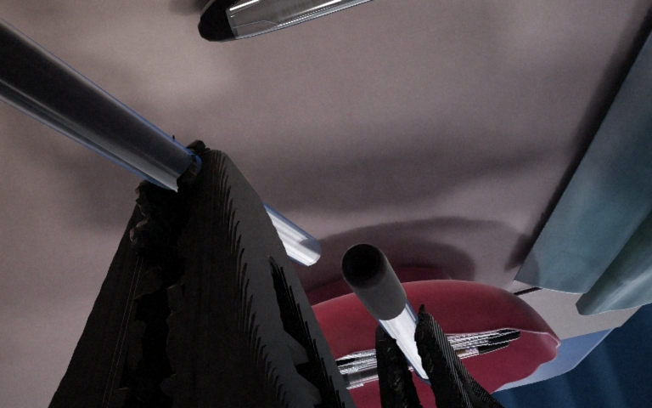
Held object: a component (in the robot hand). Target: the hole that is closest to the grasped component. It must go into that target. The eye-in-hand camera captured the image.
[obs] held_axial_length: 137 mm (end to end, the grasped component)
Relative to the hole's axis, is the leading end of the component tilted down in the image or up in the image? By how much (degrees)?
11° up
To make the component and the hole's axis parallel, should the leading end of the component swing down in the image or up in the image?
down
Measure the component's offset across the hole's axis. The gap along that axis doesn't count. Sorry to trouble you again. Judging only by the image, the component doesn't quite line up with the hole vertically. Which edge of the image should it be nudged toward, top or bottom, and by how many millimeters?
Top, 1.2 mm
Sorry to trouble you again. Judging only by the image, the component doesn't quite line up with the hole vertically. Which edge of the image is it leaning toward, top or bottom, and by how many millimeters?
Bottom, 1.2 mm
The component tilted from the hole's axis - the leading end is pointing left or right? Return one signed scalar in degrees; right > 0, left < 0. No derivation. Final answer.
-1
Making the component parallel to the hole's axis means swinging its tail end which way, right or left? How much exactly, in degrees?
1° left
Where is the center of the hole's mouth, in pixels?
(361, 262)
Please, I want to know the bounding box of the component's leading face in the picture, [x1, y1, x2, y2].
[292, 236, 321, 265]
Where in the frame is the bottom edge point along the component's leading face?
(307, 265)
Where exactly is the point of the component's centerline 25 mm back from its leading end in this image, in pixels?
(263, 224)
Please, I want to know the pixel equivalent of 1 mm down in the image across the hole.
4.7
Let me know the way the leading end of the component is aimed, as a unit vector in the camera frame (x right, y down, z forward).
[0.25, 0.23, 0.94]
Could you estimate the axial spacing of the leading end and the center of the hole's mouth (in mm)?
11.8
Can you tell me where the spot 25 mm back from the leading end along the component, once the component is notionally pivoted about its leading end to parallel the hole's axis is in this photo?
(262, 194)
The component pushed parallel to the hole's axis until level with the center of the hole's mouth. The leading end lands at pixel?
(323, 272)
